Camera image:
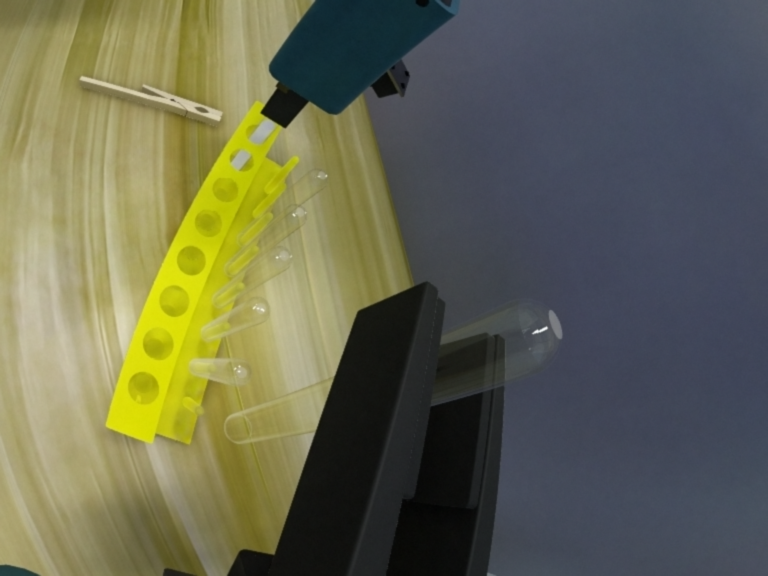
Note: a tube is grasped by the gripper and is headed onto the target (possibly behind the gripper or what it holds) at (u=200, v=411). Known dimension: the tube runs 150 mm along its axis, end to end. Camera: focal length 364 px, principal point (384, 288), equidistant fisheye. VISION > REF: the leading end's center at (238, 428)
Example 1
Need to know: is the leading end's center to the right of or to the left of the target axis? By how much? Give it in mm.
right, 4.3 mm

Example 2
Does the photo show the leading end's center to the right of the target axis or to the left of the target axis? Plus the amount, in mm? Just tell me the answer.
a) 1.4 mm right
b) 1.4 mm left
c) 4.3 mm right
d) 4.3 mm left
c

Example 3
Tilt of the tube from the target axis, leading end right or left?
left

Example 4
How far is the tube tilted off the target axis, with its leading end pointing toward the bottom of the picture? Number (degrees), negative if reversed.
+13

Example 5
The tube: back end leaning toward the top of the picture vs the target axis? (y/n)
yes

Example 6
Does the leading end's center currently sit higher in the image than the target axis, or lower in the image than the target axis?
higher

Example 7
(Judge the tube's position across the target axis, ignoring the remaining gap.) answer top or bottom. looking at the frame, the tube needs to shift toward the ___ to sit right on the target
bottom
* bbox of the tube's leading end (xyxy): [223, 413, 252, 443]
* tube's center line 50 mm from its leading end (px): (286, 416)
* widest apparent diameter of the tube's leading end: 31 px
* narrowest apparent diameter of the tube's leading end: 28 px
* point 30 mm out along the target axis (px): (207, 417)
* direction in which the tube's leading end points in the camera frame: [-0.67, 0.40, 0.62]

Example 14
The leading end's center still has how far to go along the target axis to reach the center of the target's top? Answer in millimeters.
Unclear when looking along the axis: probably 72 to 100 mm. A side view would help.
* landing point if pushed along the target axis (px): (206, 409)
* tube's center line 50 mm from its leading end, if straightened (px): (275, 448)
